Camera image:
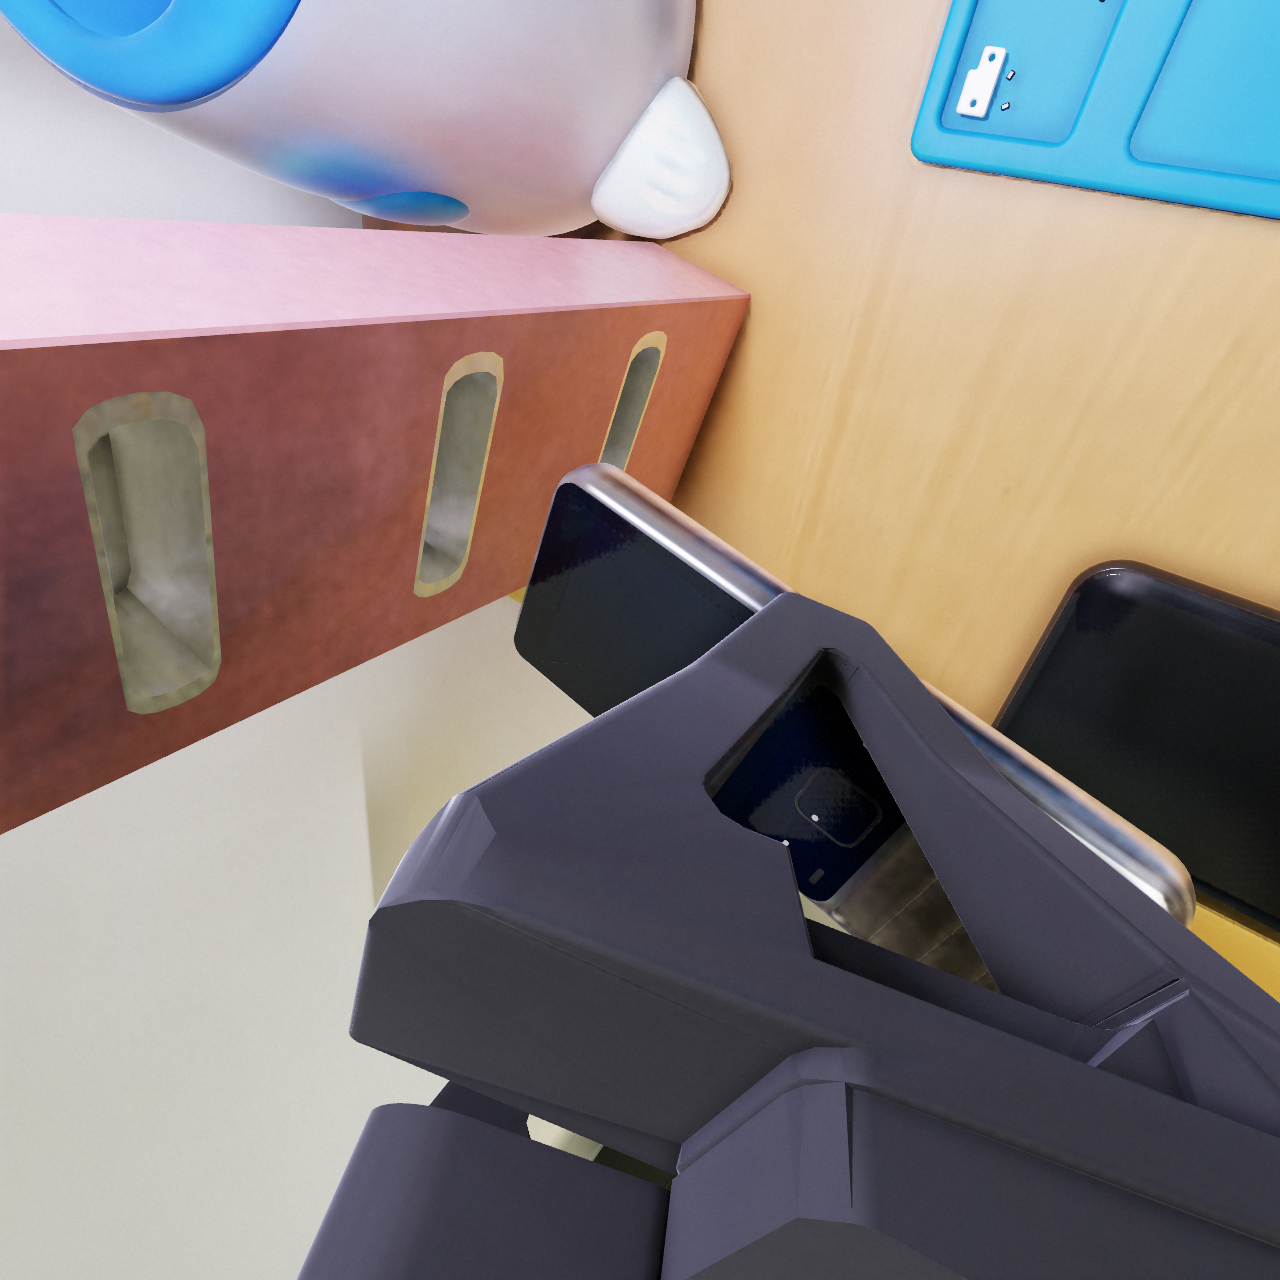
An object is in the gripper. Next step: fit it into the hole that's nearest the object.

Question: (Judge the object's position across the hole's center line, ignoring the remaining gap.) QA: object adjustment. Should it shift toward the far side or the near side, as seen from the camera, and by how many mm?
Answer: Near side, 1.9 mm
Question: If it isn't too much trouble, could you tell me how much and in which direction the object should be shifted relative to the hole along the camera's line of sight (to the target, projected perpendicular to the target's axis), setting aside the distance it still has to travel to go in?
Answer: 1.9 mm toward the camera
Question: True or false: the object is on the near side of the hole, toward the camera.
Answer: False
